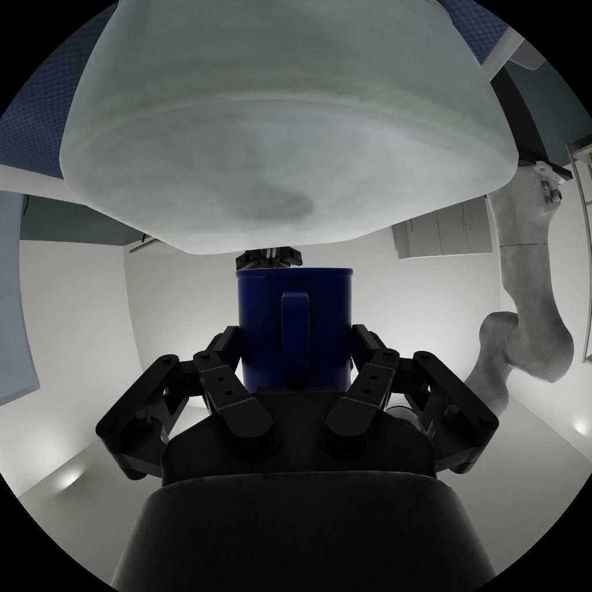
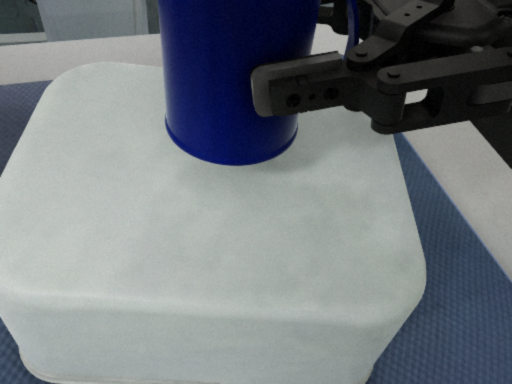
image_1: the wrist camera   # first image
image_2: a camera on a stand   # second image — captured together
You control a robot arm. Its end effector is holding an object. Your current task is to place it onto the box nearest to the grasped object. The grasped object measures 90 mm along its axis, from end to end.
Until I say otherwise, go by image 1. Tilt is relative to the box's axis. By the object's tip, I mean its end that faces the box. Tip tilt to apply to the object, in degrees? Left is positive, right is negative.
+5°

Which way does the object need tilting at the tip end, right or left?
Left

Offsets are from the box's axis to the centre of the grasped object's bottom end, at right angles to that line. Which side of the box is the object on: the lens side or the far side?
the lens side

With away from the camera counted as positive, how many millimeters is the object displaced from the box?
-7.5 mm

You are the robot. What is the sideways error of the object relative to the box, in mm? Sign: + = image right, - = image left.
-1.2 mm
